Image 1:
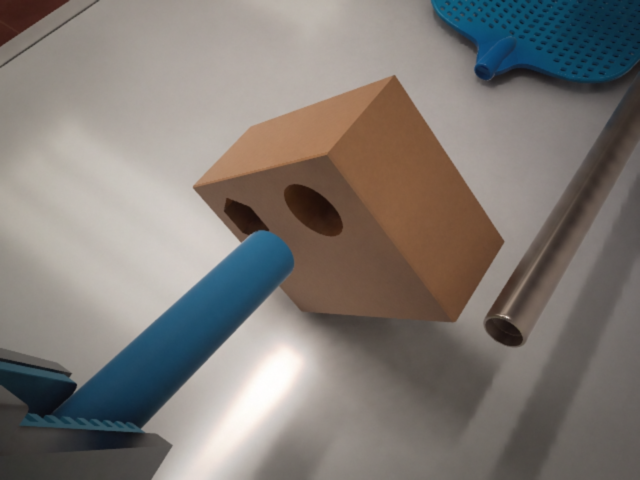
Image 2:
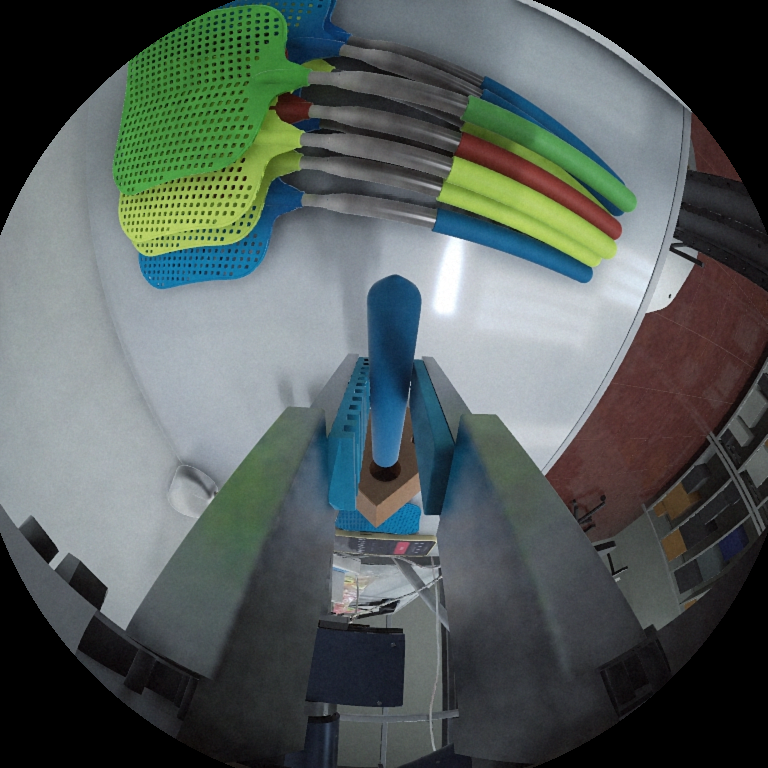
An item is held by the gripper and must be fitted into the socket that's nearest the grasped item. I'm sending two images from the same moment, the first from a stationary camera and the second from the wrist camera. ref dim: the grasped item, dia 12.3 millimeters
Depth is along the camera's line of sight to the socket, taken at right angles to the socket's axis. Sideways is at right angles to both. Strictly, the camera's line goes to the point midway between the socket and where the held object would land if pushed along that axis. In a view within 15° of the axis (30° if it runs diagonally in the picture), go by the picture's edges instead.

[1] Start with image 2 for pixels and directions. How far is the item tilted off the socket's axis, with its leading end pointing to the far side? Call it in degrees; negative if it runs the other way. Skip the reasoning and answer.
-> 15
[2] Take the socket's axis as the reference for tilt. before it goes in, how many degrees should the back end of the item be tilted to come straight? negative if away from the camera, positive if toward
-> -15°
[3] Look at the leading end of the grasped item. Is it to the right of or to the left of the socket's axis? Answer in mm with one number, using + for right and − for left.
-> -0.3
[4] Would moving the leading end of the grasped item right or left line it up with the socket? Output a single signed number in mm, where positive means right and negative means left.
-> 0.3
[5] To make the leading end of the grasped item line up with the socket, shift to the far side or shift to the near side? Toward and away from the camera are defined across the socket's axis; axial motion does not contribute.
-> Far side
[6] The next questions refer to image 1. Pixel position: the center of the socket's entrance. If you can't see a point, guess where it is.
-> [312, 211]
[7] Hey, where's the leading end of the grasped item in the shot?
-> [272, 253]
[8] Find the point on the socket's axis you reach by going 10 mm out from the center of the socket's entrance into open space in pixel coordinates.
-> [288, 240]
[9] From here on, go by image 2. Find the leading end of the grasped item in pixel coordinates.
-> [385, 455]
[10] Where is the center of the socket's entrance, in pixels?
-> [385, 468]
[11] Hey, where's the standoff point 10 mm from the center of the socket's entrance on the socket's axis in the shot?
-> [385, 457]
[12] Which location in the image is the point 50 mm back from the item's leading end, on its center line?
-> [388, 397]
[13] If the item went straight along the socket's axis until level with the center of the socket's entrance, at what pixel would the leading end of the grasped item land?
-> [384, 474]
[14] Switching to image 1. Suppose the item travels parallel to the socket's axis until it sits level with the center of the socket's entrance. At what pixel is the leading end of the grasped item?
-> [314, 201]
